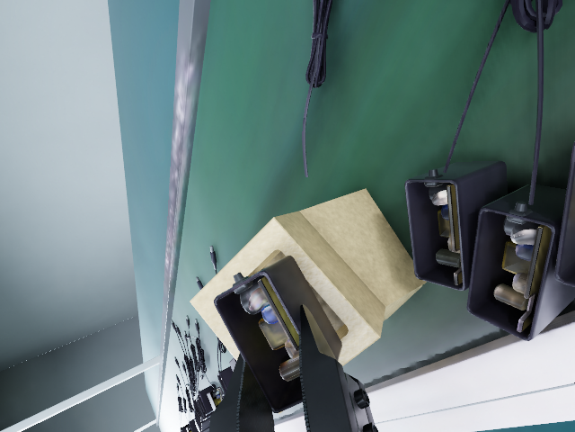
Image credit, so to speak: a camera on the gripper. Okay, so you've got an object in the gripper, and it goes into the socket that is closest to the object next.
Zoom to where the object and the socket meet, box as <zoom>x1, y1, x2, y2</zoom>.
<zoom>220, 180, 470, 430</zoom>
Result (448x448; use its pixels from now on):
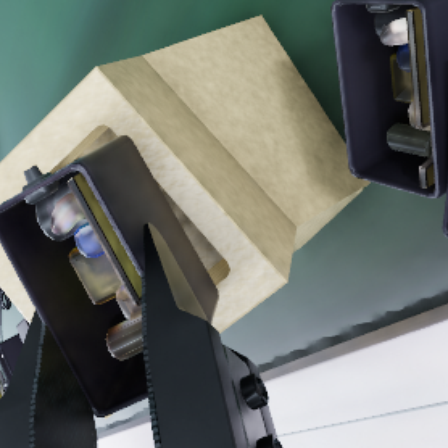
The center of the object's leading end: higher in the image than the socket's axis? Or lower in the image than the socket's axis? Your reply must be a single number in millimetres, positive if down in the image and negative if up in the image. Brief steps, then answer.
Leading end at (134, 234), socket at (130, 225)
Gap along the axis ≈ 1.3 mm
Pushed straight in, it lands at (135, 232)
Its miss has a component of 6.2 px down in the image
Scale that way ≈ 3.6 px/mm
Offset = 6.2 / 3.6 = 1.7 mm
Final answer: 1.7
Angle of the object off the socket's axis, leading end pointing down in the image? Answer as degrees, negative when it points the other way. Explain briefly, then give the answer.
Leading end at (134, 234)
30 mm back along its center line: (101, 274)
If it were straight, that would be at (94, 279)
The difference has a component of 5.4 px up in the image
At about 4.33 px/mm, that's 5.4 / 4.33 = 1.2 mm
Its back end leans asin(1.2 / 30) = 2° that way, so its leading end points down in the image
Final answer: 2
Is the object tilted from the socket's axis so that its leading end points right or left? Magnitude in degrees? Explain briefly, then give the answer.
Leading end at (134, 234)
30 mm back along its center line: (101, 274)
If it were straight, that would be at (94, 279)
The difference has a component of 6.7 px right
At about 4.23 px/mm, that's 6.7 / 4.23 = 1.6 mm
Its back end leans asin(1.6 / 30) = 3° that way, so its leading end points left
Final answer: 3° left
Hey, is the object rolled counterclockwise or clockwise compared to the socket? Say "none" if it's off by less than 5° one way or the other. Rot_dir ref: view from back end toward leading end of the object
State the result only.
clockwise
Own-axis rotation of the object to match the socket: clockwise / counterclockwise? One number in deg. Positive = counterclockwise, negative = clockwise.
12
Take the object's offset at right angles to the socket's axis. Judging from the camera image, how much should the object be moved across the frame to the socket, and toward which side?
1.4 mm toward the left
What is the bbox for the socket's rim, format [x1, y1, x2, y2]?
[35, 120, 235, 331]
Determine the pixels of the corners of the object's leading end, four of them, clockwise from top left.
(50, 175), (128, 130), (224, 297), (139, 337)
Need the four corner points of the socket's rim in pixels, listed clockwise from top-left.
(35, 184), (103, 120), (235, 270), (157, 331)
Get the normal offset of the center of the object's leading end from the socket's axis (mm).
2.3
